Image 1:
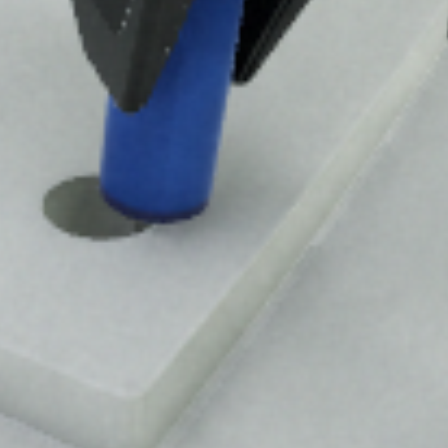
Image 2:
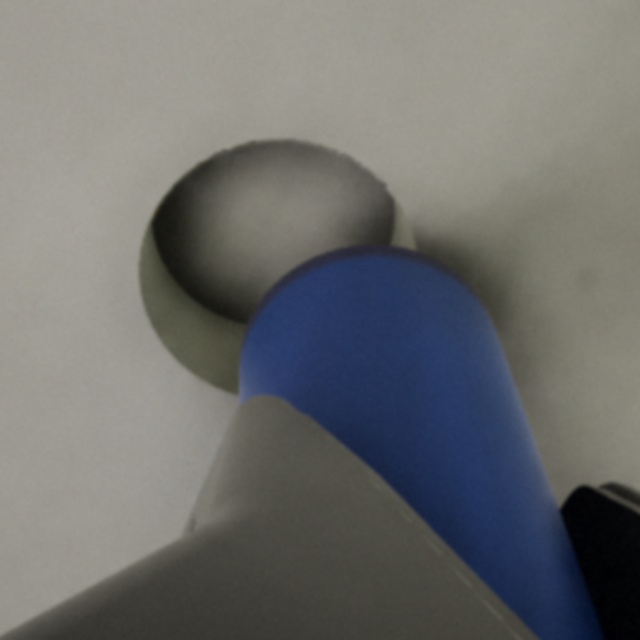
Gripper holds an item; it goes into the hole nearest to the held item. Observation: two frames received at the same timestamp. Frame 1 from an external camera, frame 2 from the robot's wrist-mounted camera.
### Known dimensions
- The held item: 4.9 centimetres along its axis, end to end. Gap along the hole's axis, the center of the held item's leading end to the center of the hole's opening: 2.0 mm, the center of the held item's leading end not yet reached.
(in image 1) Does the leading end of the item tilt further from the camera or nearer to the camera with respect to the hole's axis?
further

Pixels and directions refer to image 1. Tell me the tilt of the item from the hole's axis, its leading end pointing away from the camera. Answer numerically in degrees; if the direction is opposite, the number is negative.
3

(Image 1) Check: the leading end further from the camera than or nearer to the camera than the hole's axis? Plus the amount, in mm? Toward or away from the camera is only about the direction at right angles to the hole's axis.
1.0 mm further

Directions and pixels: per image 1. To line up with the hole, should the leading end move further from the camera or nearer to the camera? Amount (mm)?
1.0 mm nearer

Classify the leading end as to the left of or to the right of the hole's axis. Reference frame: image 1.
right

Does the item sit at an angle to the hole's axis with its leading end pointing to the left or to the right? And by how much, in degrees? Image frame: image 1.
3 degrees left

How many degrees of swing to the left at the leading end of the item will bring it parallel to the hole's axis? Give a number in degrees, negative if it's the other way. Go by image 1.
-3
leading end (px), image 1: x=154, y=191
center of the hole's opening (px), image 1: x=101, y=204
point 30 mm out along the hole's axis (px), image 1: x=106, y=11
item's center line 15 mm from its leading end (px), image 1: x=165, y=102
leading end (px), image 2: x=370, y=361
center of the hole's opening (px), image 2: x=281, y=273
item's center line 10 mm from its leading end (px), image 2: x=382, y=437
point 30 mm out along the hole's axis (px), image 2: x=303, y=478
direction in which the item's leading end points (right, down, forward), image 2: [-0.19, -0.40, 0.90]
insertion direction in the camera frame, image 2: [-0.20, -0.32, 0.93]
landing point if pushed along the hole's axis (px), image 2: x=367, y=350
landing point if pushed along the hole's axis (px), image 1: x=154, y=202

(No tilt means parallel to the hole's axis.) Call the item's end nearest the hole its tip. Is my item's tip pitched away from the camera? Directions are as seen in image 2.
No.

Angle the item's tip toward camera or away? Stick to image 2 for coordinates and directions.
away

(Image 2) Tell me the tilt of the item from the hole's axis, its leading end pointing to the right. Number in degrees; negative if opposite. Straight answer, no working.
1
